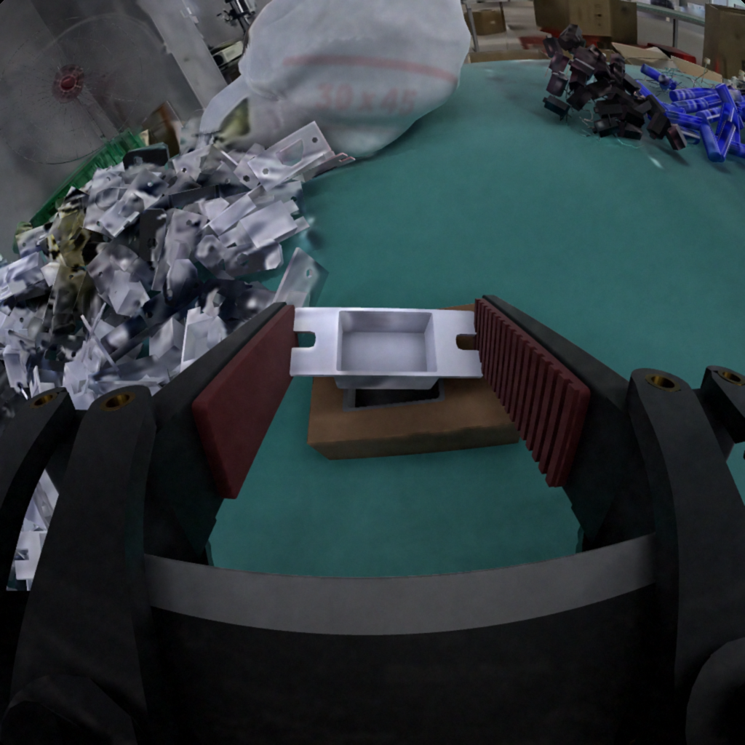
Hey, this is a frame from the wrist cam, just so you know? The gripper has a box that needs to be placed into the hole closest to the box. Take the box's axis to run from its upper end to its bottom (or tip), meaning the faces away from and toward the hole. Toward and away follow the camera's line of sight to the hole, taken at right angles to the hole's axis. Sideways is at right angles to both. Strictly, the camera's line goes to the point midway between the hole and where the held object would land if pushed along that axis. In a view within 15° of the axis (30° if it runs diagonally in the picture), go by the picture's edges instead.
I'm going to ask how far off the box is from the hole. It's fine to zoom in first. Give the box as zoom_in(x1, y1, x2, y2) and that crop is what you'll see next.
zoom_in(290, 310, 450, 470)
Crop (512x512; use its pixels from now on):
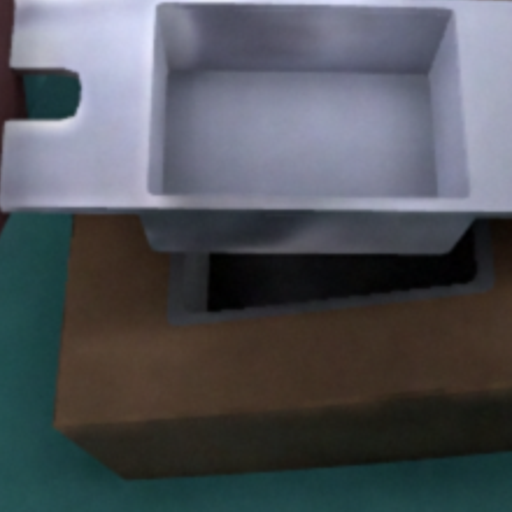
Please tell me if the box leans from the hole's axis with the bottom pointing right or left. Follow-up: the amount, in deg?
Left, 14 deg
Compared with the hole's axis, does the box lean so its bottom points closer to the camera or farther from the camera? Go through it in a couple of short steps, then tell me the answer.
Bottom at (299, 158)
10 mm back along its center line: (305, 117)
If it were straight, that would be at (275, 109)
The difference has a component of 17.3 px closer to the camera
At about 7.66 px/mm, that's 17.3 / 7.66 = 2.3 mm
Its upper end leans asin(2.3 / 10) = 13° that way, so its bottom points farther from the camera
=> Farther
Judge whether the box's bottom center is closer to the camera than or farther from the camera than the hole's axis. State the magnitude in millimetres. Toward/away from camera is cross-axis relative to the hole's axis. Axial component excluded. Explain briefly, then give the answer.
Bottom at (299, 158), hole at (324, 204)
Gap along the axis ≈ 11.1 mm
Pushed straight in, it lands at (323, 207)
Its miss has a component of 2.1 px closer to the camera
Scale that way ≈ 7.08 px/mm
Offset = 2.1 / 7.08 = 0.3 mm
=> Closer, 0.3 mm
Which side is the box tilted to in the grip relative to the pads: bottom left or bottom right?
Left
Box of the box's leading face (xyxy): [148, 67, 451, 256]
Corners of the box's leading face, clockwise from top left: (156, 67), (437, 71), (451, 256), (148, 254)
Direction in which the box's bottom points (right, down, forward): [-0.03, 0.39, 0.92]
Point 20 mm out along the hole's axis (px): (280, 111)
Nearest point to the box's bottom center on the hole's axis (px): (301, 155)
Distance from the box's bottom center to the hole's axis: 0.5 mm
